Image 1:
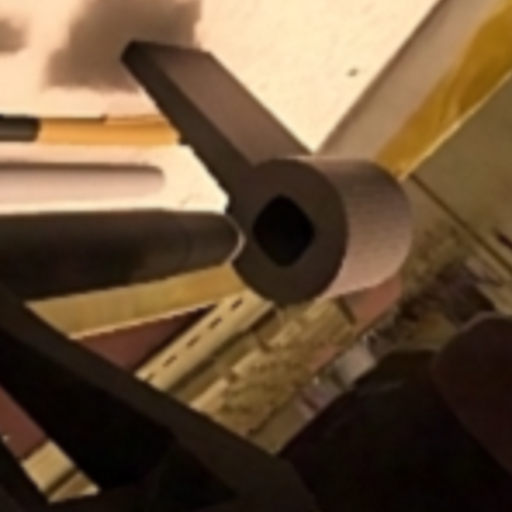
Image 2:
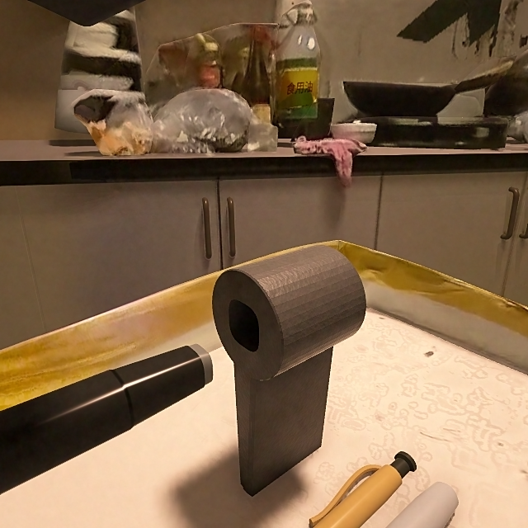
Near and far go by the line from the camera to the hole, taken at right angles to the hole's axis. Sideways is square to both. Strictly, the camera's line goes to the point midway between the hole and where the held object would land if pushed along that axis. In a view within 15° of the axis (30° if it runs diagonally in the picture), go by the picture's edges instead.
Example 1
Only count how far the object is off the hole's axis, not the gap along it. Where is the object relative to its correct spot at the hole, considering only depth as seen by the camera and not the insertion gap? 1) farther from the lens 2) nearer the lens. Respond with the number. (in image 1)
1
